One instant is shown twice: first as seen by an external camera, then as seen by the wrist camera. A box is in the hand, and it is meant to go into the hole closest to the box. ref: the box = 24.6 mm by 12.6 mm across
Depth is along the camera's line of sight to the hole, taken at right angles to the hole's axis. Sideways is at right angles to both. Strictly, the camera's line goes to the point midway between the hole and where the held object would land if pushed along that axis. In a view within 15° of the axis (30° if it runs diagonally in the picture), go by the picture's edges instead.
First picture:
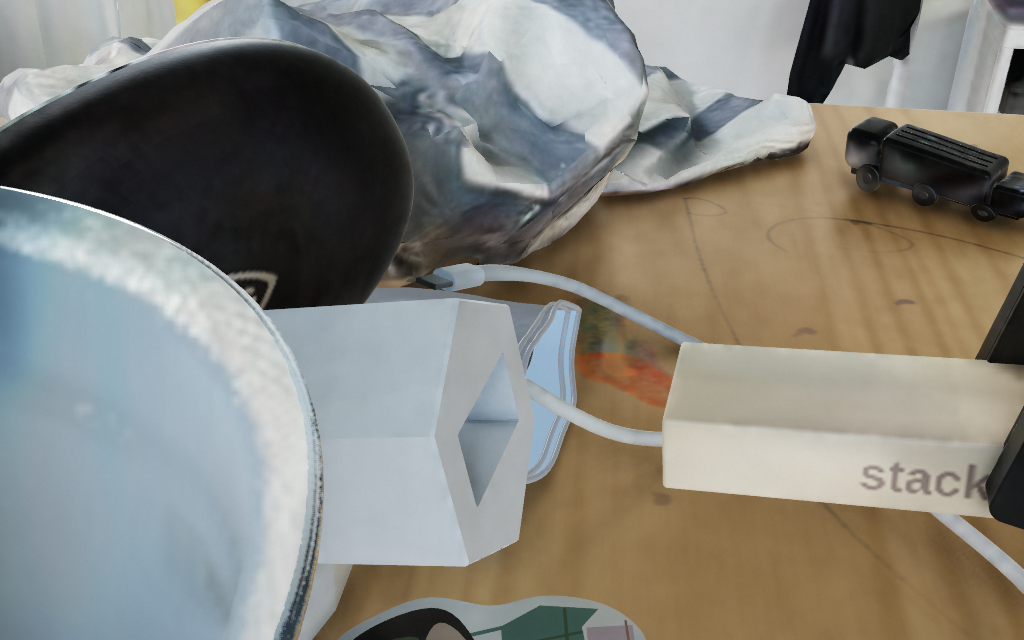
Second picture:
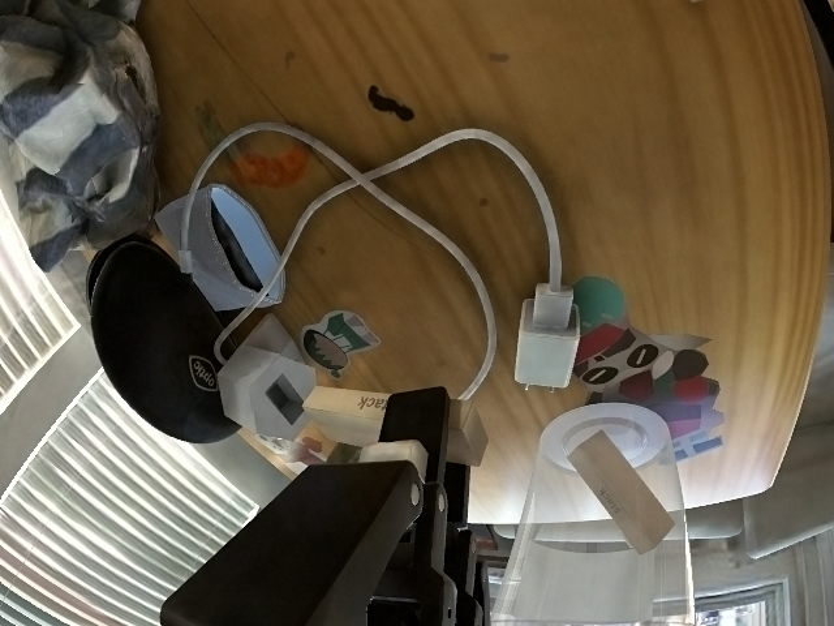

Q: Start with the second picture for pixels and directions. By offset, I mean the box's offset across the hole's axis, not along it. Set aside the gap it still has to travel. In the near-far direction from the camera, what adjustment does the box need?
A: Move it farther from the camera.
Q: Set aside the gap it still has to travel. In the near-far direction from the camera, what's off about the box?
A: It's too near the camera.
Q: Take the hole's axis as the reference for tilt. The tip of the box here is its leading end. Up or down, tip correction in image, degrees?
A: Up 7.2°
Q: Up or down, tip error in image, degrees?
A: Down 7.2°
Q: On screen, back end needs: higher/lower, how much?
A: Lower, 7.2°
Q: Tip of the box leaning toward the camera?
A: Yes
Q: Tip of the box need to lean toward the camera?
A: No
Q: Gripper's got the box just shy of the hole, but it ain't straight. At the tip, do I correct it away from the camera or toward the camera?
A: Away
